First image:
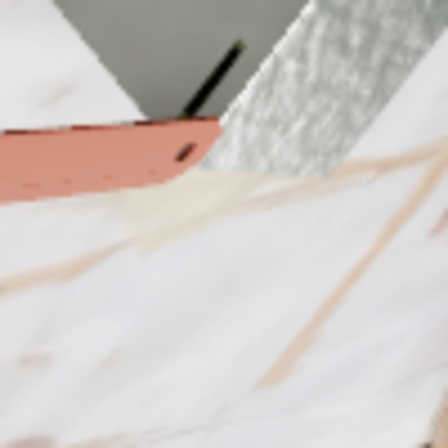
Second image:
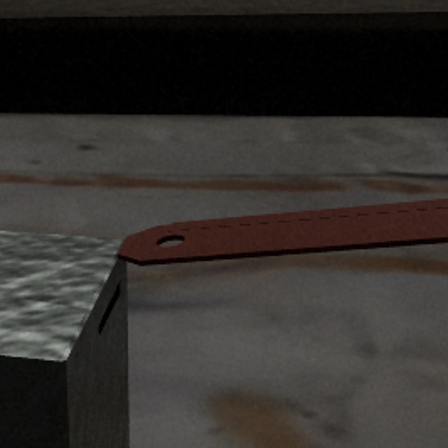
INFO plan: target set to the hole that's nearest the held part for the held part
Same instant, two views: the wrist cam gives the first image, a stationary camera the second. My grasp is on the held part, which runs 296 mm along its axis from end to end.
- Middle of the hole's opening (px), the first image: (211, 84)
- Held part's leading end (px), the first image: (208, 147)
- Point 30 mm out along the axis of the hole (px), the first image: (72, 65)
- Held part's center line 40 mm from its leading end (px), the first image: (50, 163)
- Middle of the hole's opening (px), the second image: (109, 308)
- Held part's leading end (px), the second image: (122, 247)
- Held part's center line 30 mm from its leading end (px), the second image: (341, 229)
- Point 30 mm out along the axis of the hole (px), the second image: (332, 328)
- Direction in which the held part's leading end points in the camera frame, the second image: [-0.92, 0.07, 0.39]
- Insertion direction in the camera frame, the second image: [-0.95, -0.08, 0.30]
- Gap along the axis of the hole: 0.5 mm
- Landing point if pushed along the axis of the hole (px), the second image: (118, 247)
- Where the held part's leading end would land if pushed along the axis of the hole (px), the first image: (210, 147)
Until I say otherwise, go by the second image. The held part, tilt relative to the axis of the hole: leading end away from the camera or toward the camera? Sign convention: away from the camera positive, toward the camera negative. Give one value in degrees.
6
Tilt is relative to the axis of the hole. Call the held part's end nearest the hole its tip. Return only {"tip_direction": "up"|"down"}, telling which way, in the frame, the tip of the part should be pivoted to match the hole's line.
{"tip_direction": "up"}
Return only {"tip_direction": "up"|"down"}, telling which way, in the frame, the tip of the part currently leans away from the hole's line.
{"tip_direction": "down"}
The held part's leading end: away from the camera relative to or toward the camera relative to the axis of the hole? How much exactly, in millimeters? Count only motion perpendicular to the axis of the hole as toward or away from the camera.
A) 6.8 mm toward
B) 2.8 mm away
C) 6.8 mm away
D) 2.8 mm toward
B
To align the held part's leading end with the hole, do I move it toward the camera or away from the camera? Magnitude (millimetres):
Toward, 2.8 mm
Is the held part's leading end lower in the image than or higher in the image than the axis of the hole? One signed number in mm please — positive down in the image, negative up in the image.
-8.7
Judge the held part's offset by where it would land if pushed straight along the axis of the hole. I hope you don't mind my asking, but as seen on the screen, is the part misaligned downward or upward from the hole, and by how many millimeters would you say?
Upward, 8.7 mm
